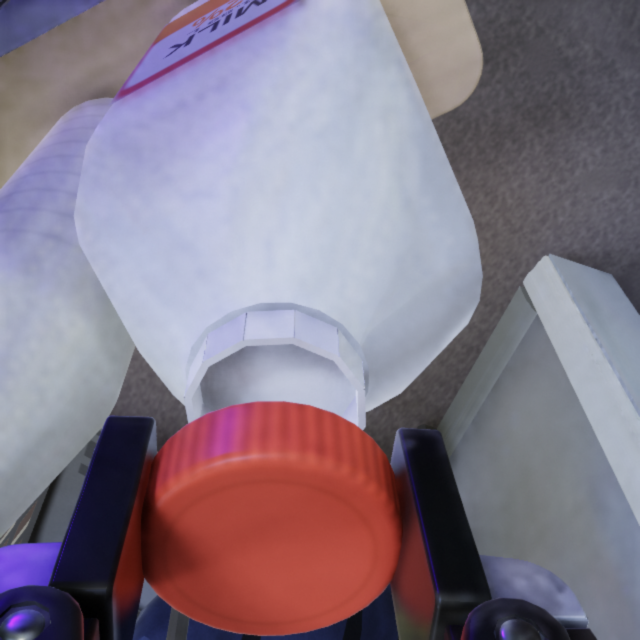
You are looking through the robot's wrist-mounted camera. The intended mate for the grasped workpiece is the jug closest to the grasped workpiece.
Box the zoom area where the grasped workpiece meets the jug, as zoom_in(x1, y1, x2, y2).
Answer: zoom_in(120, 270, 490, 640)
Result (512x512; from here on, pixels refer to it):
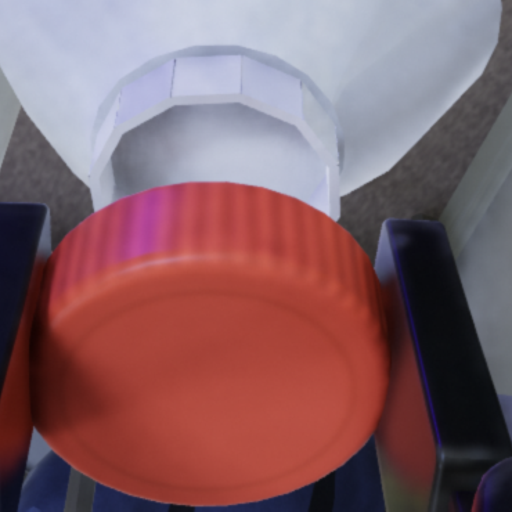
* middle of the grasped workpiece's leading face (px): (210, 308)
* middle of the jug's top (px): (215, 196)
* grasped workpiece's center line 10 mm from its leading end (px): (208, 375)
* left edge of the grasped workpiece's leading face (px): (36, 304)
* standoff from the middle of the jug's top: 22.3 mm
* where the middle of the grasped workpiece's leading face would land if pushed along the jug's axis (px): (215, 185)
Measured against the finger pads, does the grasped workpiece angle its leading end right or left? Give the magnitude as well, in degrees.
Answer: 0 degrees
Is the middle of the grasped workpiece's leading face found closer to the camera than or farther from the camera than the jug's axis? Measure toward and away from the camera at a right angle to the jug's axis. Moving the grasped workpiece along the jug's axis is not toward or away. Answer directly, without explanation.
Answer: closer
